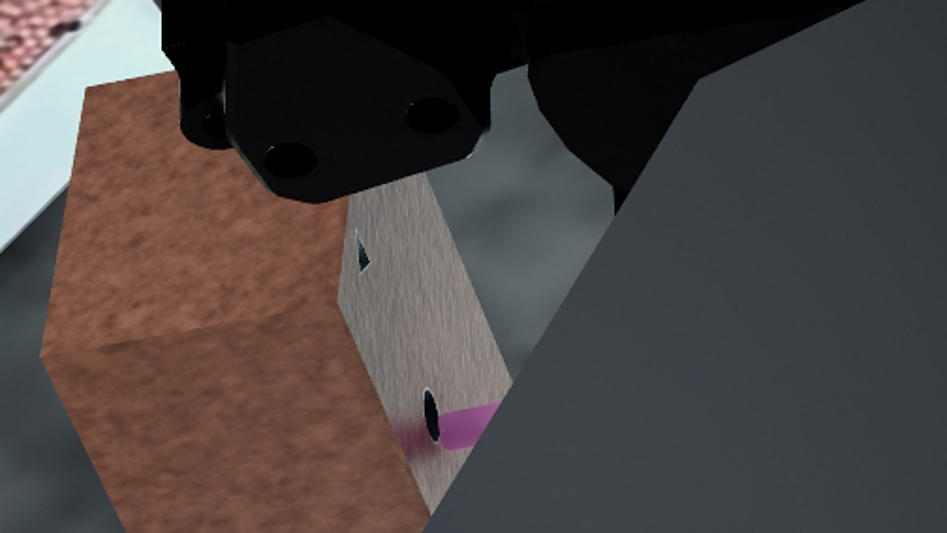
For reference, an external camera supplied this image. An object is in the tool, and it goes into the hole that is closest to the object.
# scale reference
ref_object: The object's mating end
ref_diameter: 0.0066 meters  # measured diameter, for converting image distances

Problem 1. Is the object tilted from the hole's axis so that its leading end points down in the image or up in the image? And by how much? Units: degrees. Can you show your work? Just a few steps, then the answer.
Leading end at (442, 433)
10 mm back along its center line: (513, 420)
If it were straight, that would be at (512, 421)
The difference has a component of 0.4 px up in the image
At about 7.32 px/mm, that's 0.4 / 7.32 = 0.1 mm
Its back end leans asin(0.1 / 10) = 1° that way, so its leading end points down in the image
Final answer: 1 deg down
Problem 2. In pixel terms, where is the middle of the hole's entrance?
(431, 415)
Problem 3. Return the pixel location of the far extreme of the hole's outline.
(438, 414)
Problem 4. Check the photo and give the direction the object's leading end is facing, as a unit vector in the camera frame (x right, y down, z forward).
[-0.97, 0.18, 0.18]
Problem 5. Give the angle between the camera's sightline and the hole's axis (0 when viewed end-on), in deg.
75
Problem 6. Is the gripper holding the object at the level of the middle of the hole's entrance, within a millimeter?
Yes
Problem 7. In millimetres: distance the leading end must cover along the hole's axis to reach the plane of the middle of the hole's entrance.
0.8 mm
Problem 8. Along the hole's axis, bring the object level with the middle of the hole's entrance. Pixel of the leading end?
(436, 434)
